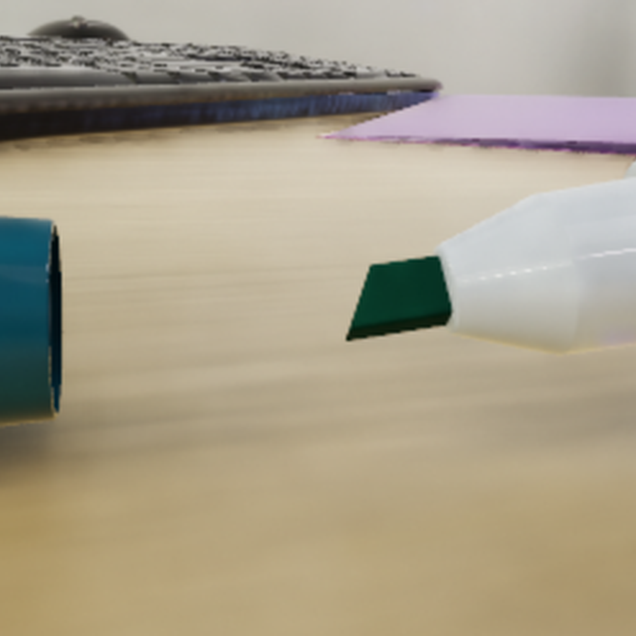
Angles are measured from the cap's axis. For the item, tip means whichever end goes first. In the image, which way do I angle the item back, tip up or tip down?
Tip up
